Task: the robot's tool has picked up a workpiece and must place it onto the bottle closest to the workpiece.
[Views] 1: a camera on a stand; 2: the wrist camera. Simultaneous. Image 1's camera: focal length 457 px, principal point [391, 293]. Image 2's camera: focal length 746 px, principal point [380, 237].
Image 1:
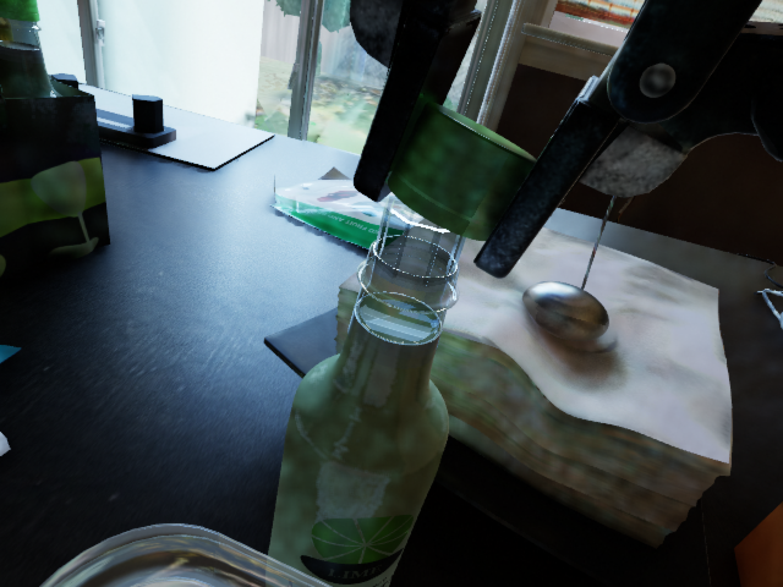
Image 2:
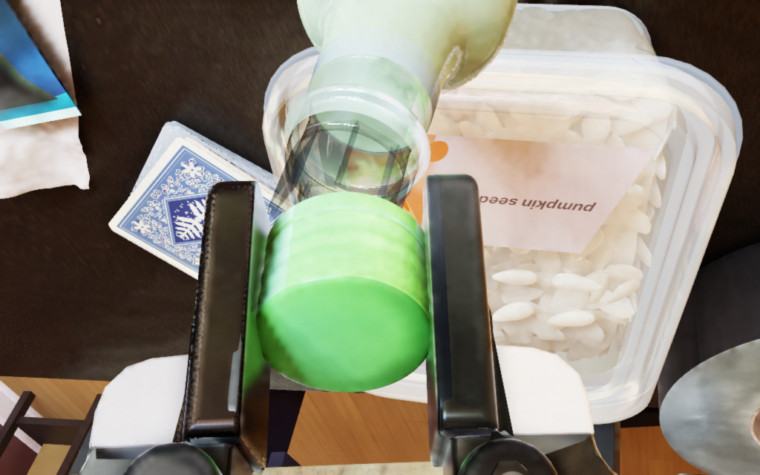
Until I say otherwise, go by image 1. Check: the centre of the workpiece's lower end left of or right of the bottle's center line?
right
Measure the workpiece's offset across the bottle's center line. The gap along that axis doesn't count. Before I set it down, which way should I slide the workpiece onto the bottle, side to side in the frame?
Left
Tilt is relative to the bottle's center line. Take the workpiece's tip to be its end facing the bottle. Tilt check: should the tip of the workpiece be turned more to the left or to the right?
right
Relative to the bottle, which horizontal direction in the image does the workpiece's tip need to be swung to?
Right
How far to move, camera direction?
3.9 mm away from the camera.
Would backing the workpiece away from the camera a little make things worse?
No
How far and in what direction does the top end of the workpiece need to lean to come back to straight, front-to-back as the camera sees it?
5° toward the camera
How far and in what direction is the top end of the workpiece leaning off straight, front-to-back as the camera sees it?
5° away from the camera
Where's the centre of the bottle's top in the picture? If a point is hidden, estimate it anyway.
[428, 212]
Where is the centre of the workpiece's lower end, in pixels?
[440, 208]
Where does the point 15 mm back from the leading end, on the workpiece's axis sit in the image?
[476, 143]
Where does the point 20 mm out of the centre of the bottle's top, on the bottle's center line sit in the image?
[453, 121]
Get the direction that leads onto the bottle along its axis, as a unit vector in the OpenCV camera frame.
[-0.22, 0.83, 0.51]
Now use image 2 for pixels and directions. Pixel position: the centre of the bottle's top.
[331, 223]
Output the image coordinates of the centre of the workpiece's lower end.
[347, 253]
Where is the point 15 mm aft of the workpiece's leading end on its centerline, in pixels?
[344, 326]
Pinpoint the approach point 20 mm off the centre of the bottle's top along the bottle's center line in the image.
[297, 327]
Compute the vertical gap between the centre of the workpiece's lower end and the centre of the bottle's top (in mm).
2.9 mm
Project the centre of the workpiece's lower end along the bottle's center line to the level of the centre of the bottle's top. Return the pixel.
[351, 240]
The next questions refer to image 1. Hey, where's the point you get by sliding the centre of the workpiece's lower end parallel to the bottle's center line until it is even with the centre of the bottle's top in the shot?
[436, 220]
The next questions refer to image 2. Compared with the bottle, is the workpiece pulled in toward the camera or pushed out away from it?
Pushed out
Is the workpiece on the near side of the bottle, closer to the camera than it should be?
No
